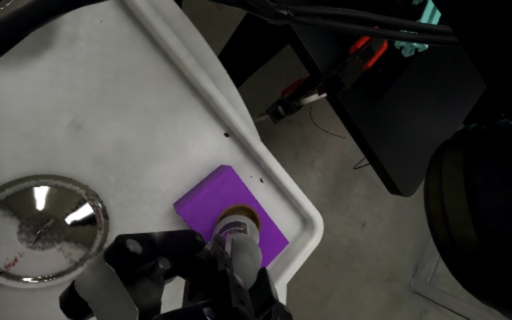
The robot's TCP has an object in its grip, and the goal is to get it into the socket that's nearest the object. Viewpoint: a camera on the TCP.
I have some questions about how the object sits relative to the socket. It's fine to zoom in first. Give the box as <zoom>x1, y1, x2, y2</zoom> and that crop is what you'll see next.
<zoom>170, 190, 300, 320</zoom>
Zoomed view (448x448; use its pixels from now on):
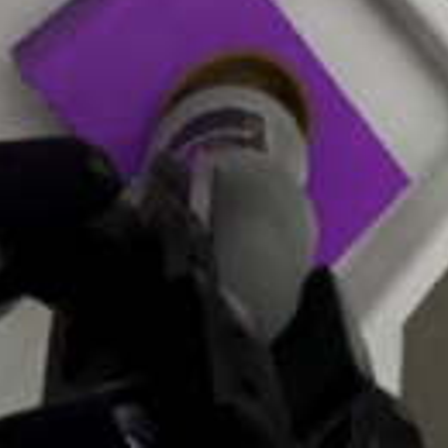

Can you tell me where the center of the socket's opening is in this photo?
(236, 132)

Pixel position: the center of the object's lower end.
(228, 162)

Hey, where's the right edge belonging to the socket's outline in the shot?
(306, 123)

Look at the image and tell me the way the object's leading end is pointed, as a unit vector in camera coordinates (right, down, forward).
[-0.09, -0.04, 1.00]

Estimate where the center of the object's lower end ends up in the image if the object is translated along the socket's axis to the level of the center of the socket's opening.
(215, 150)

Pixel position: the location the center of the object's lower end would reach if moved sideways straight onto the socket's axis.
(250, 143)

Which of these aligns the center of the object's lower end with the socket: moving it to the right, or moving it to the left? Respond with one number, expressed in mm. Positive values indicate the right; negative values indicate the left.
7

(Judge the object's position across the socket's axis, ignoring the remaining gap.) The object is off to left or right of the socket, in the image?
Left

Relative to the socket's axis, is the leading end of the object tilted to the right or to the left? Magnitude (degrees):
18.1° right

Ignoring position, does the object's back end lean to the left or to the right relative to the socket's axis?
Left

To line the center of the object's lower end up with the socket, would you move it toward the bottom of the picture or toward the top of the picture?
Up

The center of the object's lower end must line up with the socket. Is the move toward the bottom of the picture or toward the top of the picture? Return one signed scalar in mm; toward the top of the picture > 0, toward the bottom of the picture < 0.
4
